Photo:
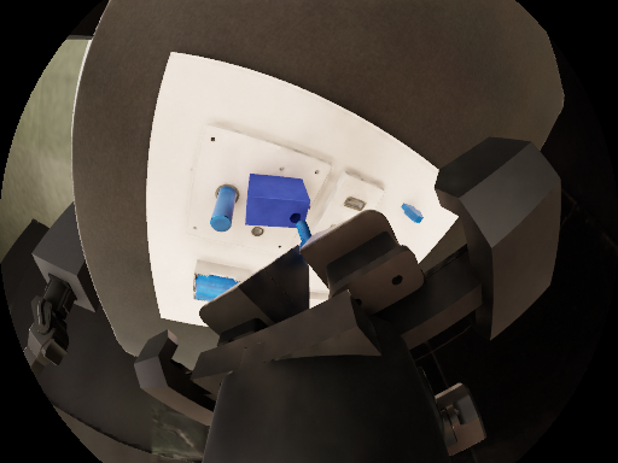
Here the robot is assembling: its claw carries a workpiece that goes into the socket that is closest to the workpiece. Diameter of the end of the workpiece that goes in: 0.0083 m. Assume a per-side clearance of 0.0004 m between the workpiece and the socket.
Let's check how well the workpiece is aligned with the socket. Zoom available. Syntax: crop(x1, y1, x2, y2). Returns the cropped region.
crop(250, 150, 380, 280)
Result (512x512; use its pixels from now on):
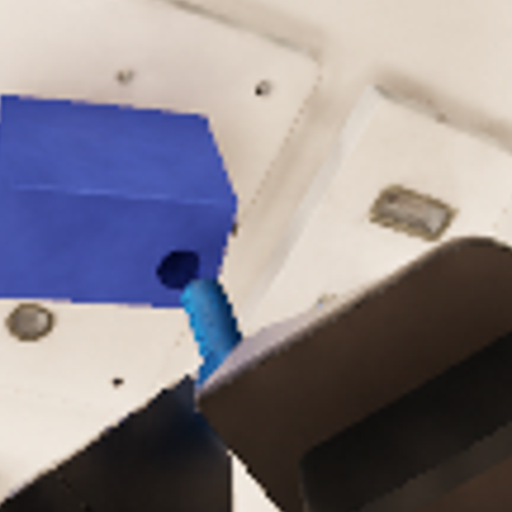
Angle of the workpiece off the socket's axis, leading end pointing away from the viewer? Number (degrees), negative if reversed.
-6
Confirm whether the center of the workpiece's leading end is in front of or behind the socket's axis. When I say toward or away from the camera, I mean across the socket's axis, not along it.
behind
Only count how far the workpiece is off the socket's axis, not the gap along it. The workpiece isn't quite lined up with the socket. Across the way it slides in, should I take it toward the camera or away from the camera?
toward
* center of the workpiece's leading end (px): (202, 293)
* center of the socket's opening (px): (180, 269)
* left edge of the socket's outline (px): (157, 275)
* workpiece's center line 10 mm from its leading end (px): (216, 331)
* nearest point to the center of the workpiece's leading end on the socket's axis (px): (185, 289)
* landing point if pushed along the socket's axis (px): (197, 274)
